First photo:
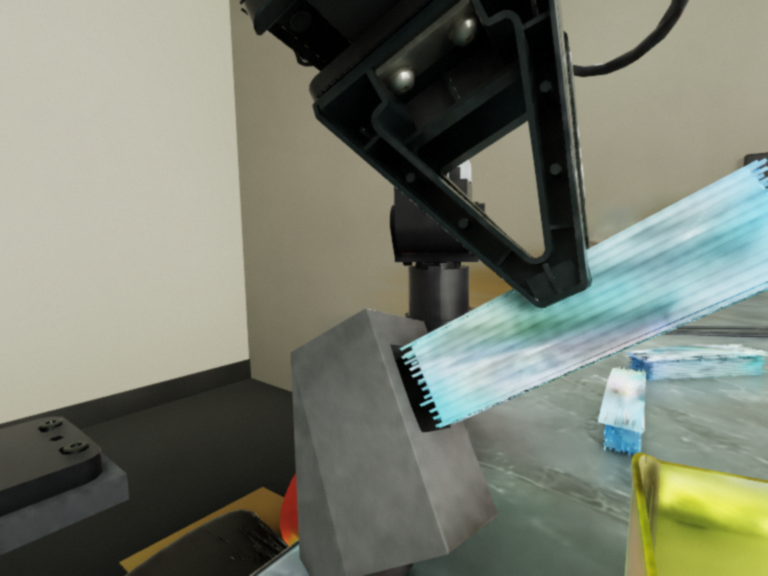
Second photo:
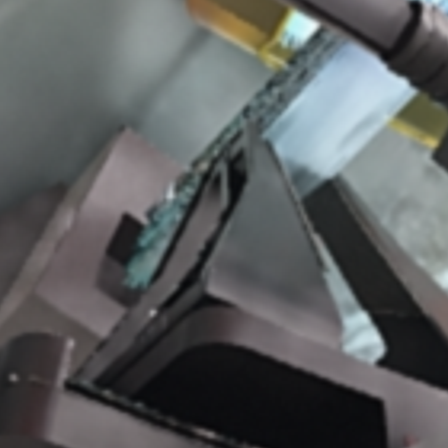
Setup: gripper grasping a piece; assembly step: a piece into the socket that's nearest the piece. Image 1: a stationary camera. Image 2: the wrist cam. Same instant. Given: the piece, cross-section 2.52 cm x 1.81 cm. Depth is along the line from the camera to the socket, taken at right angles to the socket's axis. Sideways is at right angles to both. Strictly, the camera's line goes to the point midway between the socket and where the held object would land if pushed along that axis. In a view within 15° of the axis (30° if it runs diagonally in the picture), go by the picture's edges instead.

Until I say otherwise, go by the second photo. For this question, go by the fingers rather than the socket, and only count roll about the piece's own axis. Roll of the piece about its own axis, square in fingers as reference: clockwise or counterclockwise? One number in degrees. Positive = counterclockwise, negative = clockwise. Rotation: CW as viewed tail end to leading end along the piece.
-8
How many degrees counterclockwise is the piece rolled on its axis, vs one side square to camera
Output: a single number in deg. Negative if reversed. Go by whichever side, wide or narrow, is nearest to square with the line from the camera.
18
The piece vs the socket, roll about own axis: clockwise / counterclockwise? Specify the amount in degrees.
Counterclockwise, 2 degrees
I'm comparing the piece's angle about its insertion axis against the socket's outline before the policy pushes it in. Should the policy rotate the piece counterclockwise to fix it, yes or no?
No.
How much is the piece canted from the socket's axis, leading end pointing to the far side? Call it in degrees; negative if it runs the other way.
1
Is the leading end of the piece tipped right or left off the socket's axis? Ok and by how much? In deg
Right, 1 degree
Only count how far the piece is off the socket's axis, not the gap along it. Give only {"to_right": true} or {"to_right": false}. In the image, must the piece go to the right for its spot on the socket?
{"to_right": false}
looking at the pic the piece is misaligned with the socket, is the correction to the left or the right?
to the left
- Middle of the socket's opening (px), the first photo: (421,386)
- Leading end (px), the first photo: (426,387)
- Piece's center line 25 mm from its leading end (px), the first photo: (497,353)
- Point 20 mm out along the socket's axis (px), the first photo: (475,361)
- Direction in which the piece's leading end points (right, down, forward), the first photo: [-0.78, 0.48, 0.40]
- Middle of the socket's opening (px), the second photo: (142,269)
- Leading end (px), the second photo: (160,265)
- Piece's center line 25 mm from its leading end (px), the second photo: (216,210)
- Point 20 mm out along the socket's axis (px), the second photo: (187,225)
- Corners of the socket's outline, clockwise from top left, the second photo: (124,210), (191,255), (162,332), (88,283)
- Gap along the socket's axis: 3.0 mm
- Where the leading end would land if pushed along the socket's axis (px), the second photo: (154,272)
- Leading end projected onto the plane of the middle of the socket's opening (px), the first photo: (418,391)
